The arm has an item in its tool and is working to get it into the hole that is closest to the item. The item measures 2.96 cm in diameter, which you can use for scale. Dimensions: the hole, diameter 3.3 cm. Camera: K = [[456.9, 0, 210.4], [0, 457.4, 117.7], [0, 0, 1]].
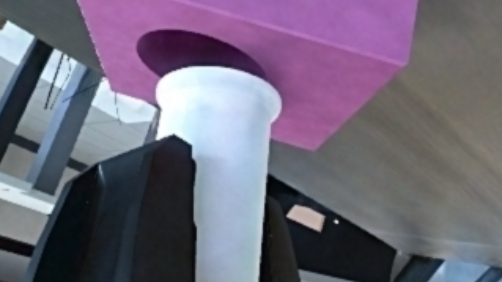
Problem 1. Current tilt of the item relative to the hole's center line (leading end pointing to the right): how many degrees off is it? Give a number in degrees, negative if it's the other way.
-8

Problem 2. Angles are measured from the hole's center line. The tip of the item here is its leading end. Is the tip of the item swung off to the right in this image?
No.

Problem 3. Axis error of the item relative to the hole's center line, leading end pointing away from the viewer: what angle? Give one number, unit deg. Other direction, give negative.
5

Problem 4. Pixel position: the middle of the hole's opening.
[201, 68]

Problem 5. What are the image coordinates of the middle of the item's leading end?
[218, 98]

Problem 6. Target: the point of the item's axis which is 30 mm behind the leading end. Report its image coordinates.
[201, 224]

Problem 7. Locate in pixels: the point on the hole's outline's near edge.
[209, 36]

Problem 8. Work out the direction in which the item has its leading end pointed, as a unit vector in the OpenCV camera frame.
[0.12, -0.90, 0.41]

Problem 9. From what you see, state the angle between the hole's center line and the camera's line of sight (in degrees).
65 deg

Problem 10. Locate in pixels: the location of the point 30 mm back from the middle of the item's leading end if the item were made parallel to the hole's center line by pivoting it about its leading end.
[180, 221]

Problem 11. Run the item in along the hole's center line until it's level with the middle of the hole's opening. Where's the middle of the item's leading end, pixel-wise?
[225, 76]

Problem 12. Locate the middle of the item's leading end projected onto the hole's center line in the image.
[194, 90]
